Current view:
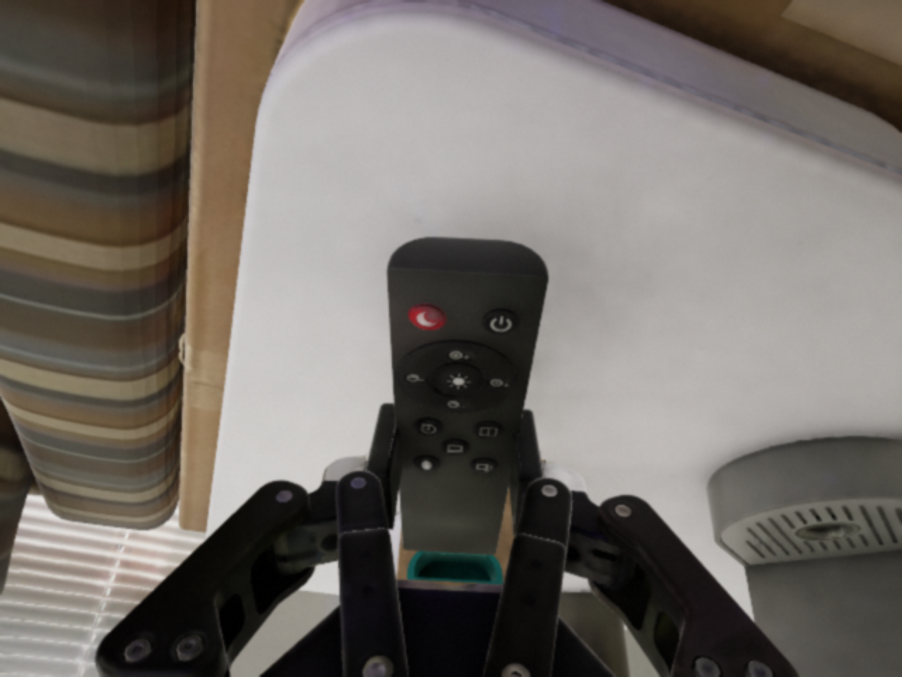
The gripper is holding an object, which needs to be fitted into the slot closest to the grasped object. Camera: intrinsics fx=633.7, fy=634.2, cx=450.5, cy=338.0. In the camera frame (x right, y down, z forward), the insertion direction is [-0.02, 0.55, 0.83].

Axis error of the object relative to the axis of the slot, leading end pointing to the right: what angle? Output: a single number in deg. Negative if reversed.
-1
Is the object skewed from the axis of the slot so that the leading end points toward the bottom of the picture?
yes
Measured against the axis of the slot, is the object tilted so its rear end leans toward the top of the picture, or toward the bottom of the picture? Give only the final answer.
up
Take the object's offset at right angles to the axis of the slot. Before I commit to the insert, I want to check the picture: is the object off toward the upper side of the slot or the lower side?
It's off toward the lower side in the picture.
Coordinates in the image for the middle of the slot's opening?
(455, 563)
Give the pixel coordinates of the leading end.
(450, 537)
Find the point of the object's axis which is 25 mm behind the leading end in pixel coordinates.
(451, 508)
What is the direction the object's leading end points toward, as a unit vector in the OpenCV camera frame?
[-0.03, 0.68, 0.73]
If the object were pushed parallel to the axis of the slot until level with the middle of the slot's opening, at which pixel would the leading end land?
(448, 566)
